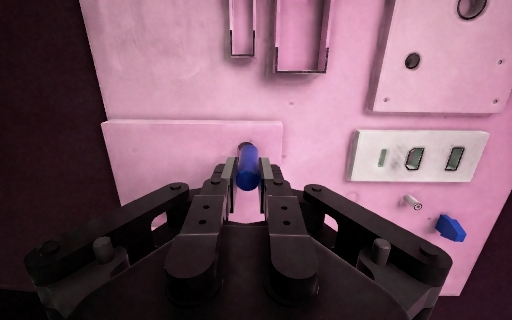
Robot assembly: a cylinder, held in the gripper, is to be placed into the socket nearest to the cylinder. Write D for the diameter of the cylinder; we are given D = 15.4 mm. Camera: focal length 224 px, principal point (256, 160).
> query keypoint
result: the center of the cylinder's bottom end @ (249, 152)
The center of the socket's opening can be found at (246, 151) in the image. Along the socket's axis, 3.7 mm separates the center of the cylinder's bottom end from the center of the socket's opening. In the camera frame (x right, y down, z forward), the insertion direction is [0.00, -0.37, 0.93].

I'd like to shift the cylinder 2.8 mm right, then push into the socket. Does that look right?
No. That move goes the wrong way. Tilt the cylinder's rear end 2° toward the camera, pivoting on its leading end. Move the cylinder 2.8 mm left. Then slide it straight in.
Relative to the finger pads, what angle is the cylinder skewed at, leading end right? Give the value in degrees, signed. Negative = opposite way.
1
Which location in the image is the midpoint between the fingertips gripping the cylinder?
(247, 174)
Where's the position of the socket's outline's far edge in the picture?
(245, 159)
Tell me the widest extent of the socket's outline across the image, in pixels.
19
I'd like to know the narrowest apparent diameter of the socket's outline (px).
18
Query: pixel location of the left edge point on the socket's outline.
(236, 150)
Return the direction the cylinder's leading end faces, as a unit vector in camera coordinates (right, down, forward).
[0.00, -0.41, 0.91]
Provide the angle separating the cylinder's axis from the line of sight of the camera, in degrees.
22
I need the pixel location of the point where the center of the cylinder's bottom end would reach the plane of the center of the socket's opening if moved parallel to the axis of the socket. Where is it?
(249, 151)
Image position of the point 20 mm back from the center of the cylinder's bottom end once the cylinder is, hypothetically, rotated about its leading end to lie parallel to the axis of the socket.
(248, 161)
